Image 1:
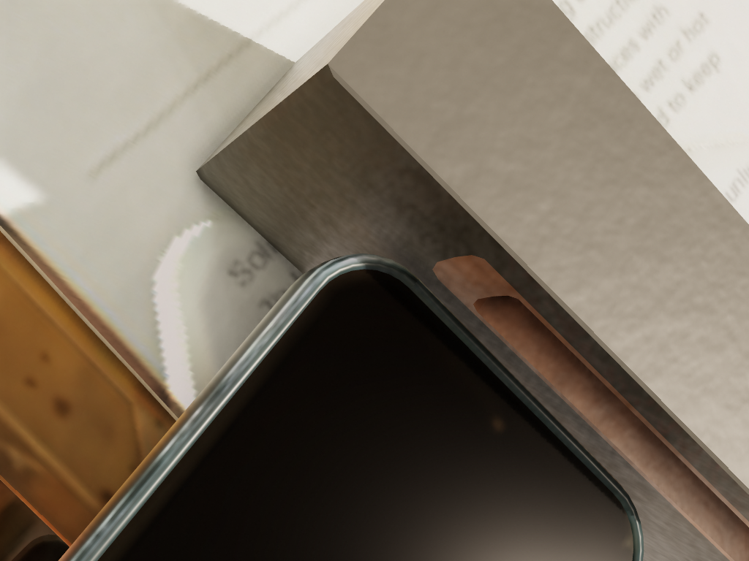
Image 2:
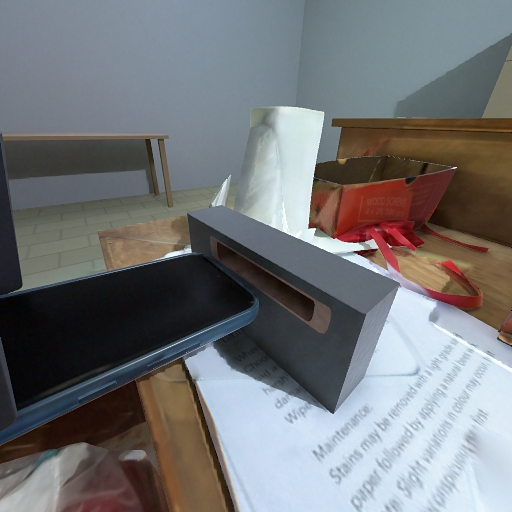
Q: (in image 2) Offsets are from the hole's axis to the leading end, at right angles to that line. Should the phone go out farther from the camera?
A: No
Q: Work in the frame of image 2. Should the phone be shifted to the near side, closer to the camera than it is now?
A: Yes
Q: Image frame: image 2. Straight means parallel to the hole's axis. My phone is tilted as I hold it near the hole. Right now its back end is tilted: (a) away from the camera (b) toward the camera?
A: b
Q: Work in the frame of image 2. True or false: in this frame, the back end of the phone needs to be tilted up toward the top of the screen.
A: False
